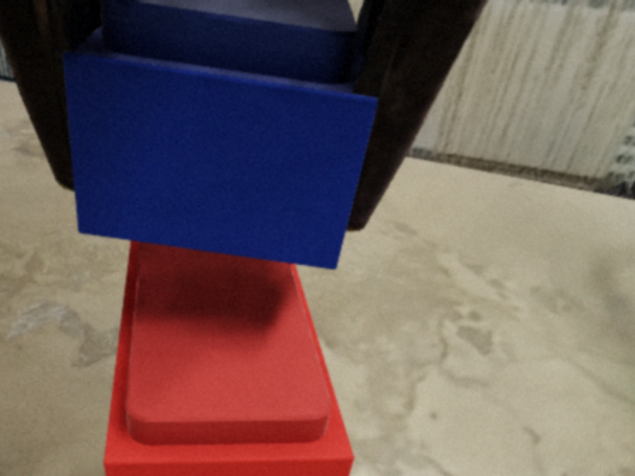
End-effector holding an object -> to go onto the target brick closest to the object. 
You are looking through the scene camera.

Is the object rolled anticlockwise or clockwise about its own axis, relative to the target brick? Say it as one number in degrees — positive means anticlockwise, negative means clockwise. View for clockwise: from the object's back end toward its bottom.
-10
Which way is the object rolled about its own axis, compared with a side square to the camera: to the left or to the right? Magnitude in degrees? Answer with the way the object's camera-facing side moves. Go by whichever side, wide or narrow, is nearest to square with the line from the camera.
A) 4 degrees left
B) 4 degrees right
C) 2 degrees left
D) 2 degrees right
A
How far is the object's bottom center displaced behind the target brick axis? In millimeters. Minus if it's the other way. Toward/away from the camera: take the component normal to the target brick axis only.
-0.3
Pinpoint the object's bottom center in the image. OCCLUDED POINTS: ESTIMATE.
[221, 199]
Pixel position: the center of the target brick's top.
[219, 292]
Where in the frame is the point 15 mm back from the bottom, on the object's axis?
[232, 82]
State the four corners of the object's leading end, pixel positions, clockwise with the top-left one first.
[135, 145], [329, 173], [336, 270], [77, 233]
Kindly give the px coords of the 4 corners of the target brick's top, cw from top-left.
[142, 212], [277, 215], [338, 417], [121, 420]
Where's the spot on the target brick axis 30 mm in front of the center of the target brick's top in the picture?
[227, 86]
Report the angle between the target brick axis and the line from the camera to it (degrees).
59
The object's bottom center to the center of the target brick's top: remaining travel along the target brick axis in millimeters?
15.5 mm
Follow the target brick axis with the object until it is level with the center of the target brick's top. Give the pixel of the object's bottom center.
[218, 293]
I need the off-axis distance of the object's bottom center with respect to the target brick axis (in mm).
0.3
